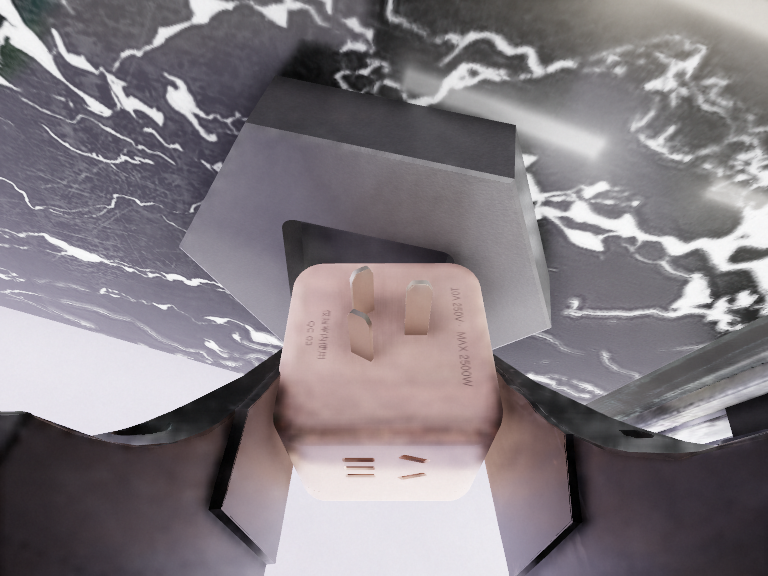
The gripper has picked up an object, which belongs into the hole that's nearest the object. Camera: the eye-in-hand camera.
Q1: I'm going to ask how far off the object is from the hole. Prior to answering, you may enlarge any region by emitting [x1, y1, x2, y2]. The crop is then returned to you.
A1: [160, 100, 630, 570]
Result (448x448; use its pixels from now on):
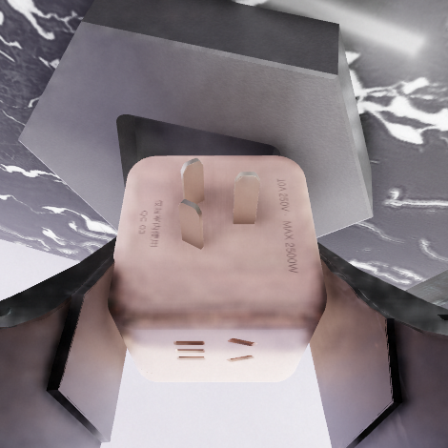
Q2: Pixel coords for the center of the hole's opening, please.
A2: [193, 179]
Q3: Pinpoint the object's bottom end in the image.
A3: [216, 202]
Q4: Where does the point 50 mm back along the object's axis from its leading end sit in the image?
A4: [216, 333]
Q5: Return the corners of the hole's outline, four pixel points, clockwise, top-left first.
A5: [114, 111], [284, 147], [252, 230], [126, 202]
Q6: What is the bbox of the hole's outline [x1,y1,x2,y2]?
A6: [114, 111, 284, 230]
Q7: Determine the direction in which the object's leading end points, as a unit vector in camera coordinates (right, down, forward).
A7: [0.00, -0.76, 0.64]
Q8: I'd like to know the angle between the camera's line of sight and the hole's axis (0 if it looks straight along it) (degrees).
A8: 55 degrees
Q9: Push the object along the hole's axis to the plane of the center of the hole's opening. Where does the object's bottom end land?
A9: [220, 184]
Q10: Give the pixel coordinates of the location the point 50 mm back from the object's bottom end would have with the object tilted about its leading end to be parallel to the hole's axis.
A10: [186, 334]
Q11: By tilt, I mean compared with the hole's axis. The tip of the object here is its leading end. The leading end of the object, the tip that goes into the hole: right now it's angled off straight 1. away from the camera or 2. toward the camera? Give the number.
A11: 1
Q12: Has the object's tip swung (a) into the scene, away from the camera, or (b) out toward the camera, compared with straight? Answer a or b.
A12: a
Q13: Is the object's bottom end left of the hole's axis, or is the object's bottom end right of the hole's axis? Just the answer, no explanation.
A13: right
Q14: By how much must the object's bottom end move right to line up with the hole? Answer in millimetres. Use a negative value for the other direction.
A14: -10.7
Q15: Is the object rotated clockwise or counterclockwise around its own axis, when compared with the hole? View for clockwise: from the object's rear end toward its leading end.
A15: counterclockwise
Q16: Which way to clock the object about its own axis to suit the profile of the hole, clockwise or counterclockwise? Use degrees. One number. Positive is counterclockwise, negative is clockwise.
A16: -7
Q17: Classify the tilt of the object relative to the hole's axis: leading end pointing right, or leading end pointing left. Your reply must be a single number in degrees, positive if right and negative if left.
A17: -10
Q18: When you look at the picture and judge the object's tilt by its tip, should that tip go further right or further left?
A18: The tip should go further right.
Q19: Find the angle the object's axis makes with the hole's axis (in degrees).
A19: 11 degrees
